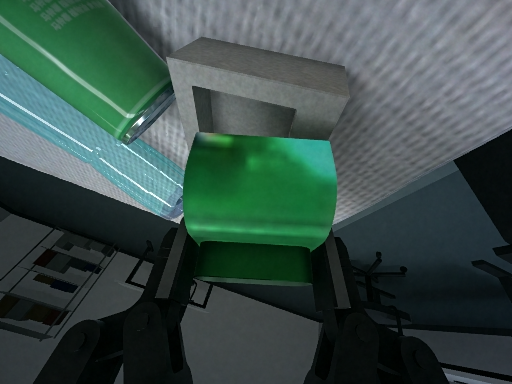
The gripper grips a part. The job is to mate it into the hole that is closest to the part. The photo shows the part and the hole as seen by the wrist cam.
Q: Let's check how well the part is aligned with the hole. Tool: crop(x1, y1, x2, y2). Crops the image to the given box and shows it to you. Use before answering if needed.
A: crop(100, 40, 410, 350)
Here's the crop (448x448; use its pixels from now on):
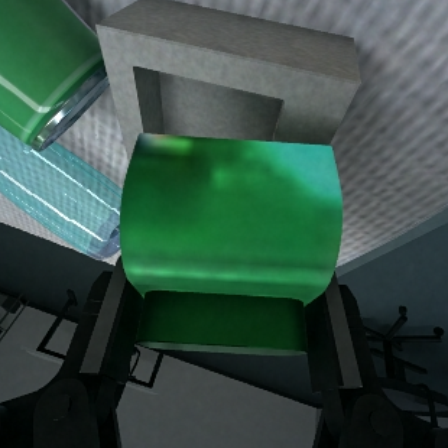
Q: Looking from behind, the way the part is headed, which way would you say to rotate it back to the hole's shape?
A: Clockwise.
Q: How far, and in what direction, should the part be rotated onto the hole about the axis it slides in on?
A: 3 degrees clockwise
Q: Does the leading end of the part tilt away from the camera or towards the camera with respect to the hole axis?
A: Towards
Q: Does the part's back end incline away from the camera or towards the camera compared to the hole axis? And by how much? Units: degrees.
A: Away, 4°
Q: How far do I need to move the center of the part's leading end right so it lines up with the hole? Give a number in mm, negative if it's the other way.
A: -19.2
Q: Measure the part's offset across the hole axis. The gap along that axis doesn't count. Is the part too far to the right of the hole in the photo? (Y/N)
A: Y
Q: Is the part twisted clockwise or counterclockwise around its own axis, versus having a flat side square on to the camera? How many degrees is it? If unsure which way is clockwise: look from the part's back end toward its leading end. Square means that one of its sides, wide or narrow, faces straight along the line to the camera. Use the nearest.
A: Clockwise, 2°
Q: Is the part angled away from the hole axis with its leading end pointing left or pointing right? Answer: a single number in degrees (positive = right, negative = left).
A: -13
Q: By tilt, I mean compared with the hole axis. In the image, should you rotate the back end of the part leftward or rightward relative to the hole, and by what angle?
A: Leftward, 13°
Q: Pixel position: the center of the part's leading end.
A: (230, 196)
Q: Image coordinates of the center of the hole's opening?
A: (204, 147)
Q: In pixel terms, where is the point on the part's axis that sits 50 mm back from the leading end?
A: (223, 323)
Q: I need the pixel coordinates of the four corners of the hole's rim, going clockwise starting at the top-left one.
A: (132, 65), (285, 100), (254, 205), (151, 178)
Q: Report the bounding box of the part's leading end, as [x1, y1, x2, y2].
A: [137, 132, 333, 235]
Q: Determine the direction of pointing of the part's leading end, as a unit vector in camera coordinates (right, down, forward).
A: [0.05, -0.86, 0.51]
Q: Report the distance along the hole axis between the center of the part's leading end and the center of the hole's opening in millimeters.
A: 28.6 mm
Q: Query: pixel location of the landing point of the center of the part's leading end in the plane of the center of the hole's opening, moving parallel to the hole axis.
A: (243, 155)
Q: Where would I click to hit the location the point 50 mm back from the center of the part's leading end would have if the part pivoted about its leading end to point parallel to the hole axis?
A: (191, 313)
